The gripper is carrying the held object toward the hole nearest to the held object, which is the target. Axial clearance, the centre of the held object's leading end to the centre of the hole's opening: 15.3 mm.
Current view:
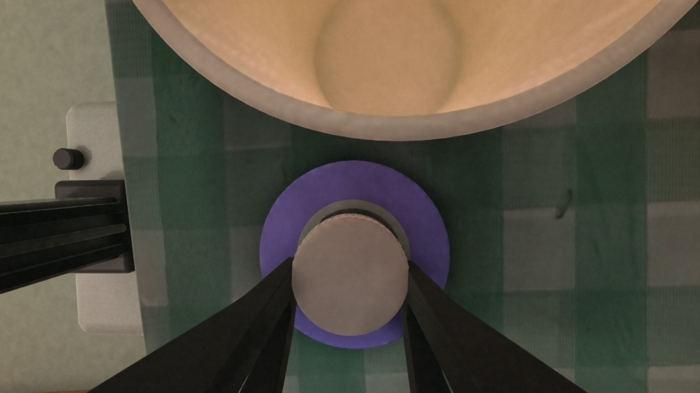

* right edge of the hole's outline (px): (401, 257)
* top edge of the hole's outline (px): (352, 208)
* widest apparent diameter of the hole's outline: 97 px
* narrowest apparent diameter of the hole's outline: 95 px
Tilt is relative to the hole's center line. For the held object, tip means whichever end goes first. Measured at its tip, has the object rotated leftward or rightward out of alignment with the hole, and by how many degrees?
Leftward, 3.6°
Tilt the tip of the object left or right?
Right
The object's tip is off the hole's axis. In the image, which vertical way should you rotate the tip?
Up
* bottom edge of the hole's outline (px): (352, 303)
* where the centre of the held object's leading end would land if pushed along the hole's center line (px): (352, 256)
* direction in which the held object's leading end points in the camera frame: [0.00, 0.02, 1.00]
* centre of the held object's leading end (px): (350, 266)
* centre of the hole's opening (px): (352, 256)
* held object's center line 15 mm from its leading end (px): (350, 275)
